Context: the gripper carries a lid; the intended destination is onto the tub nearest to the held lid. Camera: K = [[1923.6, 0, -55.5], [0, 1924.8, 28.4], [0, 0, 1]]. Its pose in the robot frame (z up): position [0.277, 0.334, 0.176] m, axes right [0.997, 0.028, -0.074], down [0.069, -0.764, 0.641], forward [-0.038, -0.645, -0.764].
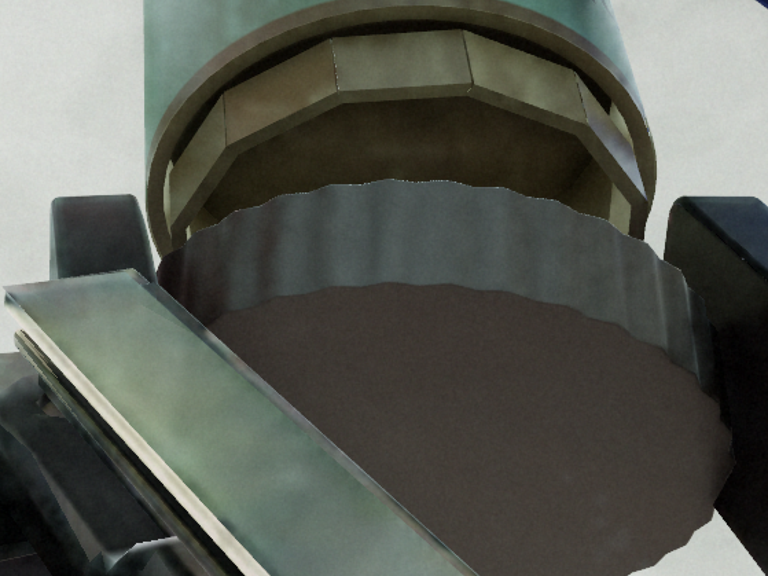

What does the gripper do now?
Swing the lid's tail end 6 deg right and 5 deg to the near side, pivoting on its leading end. Shift the lid 2.0 mm to the far side. Then guide it straight on.
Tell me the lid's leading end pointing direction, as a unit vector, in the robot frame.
[0.08, 0.11, -0.99]
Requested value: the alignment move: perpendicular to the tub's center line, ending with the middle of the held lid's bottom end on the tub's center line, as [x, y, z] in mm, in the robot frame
[1.2, -1.7, 0.0]
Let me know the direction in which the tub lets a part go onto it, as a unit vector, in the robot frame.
[0.00, 0.00, -1.00]
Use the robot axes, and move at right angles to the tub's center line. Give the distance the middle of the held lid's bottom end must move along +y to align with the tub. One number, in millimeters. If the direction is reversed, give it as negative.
-1.7
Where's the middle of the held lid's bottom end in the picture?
[411, 363]
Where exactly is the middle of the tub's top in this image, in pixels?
[405, 260]
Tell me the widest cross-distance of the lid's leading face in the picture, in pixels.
596 px
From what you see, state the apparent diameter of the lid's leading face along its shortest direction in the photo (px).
335 px
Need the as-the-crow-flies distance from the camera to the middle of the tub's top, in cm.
18.0 cm
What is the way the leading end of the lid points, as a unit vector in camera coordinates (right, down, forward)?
[0.15, -0.72, 0.68]
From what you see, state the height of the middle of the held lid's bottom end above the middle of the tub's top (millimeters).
13.6 mm
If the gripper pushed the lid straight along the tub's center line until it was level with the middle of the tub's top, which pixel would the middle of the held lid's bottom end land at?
[395, 246]
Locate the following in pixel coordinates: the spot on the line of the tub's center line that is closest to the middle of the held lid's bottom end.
[422, 377]
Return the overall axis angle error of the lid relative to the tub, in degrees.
8 deg
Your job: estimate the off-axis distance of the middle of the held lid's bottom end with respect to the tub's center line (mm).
2.1 mm
